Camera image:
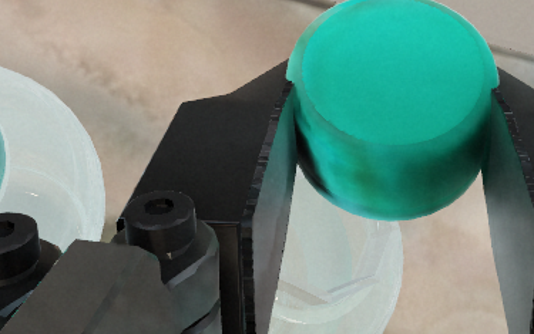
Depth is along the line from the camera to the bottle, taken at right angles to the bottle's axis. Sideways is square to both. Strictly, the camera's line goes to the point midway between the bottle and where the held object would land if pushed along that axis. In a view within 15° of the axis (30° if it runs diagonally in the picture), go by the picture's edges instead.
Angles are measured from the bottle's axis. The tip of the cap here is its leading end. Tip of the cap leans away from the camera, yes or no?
Yes

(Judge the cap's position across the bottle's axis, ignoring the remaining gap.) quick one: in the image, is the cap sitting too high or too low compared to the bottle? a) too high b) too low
a

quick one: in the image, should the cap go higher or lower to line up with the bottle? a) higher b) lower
b

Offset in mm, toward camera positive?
-9 mm

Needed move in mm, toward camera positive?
9 mm

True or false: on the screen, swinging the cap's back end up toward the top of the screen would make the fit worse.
True

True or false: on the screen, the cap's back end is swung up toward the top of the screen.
True

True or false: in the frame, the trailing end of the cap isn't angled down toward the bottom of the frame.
True
